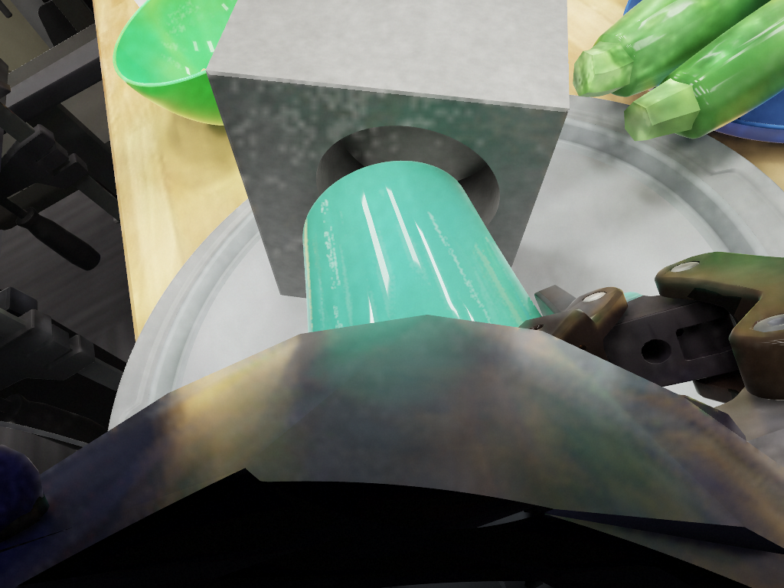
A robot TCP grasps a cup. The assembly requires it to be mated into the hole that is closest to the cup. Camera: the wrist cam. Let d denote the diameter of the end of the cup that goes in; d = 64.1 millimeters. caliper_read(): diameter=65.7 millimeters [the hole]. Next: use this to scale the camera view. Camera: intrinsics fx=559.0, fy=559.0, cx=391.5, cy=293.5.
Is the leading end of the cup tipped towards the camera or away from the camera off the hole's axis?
Away

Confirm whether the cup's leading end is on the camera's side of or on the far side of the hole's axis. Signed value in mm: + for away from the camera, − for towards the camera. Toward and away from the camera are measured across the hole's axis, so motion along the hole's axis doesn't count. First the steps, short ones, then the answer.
Leading end at [385, 218], hole at [406, 195]
Gap along the axis ≈ 10.7 mm
Pushed straight in, it lands at [389, 195]
Its miss has a component of 2.5 px away from the camera
Scale that way ≈ 1.79 px/mm
Offset = 2.5 / 1.79 = 1.4 mm
=> 1.4

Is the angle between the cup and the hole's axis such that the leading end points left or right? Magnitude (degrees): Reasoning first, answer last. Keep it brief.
Leading end at [385, 218]
30 mm back along its center line: [405, 286]
If it were straight, that would be at [371, 292]
The difference has a component of 32.1 px right
At about 3.1 px/mm, that's 32.1 / 3.1 = 10.4 mm
Its tail end leans asin(10.4 / 30) = 20° that way, so its leading end points left
=> Left, 20 degrees
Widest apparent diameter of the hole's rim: 185 px
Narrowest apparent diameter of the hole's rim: 120 px
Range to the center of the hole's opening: 20.4 cm
